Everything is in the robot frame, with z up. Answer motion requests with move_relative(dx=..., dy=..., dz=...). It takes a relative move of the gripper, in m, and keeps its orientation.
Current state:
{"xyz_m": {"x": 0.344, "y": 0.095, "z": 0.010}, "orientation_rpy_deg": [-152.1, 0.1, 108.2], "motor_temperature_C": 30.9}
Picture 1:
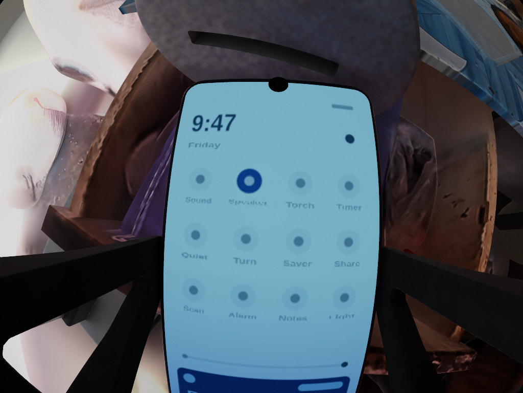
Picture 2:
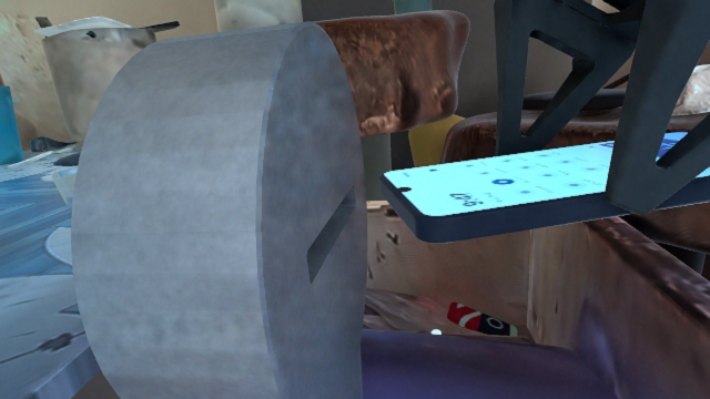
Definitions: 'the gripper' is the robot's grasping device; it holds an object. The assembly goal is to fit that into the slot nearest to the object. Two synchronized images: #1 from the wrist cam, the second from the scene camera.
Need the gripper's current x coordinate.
0.344 m
